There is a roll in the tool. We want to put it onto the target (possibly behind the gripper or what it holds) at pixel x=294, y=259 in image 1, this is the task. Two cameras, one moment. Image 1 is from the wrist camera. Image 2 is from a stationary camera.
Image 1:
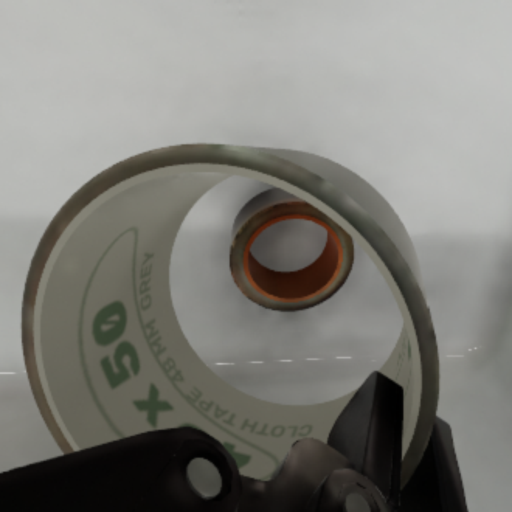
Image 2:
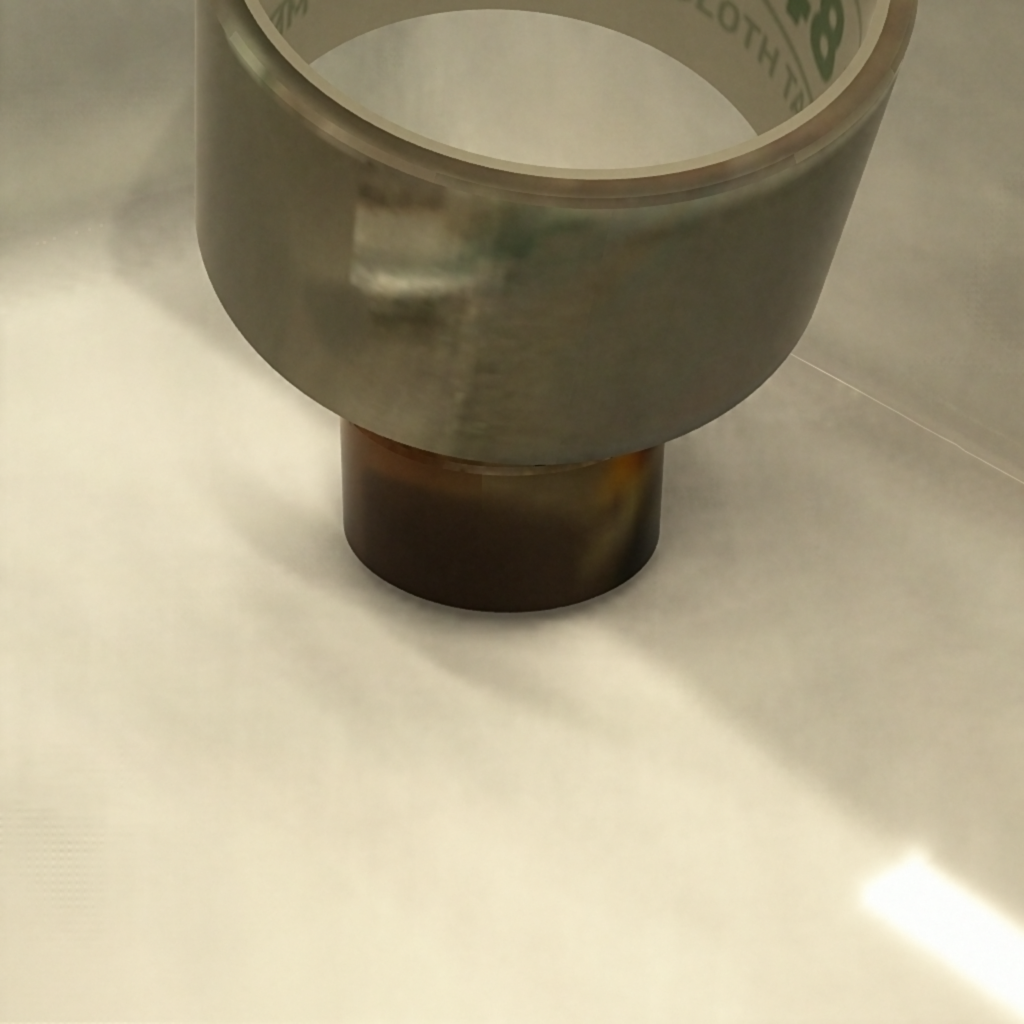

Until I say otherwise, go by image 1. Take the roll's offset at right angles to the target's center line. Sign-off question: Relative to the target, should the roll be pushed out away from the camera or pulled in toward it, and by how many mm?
Out away from the camera, 5.0 mm
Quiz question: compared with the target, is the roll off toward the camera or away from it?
Toward it
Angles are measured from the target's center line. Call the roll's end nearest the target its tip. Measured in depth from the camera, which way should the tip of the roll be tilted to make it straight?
Toward the camera
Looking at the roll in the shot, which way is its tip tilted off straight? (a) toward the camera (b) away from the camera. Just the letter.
b
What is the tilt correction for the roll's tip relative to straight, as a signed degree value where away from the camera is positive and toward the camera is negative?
-15°
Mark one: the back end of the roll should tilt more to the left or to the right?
right
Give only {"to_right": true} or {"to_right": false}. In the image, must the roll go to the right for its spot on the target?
{"to_right": true}
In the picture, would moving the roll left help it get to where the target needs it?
No
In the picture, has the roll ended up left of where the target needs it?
Yes
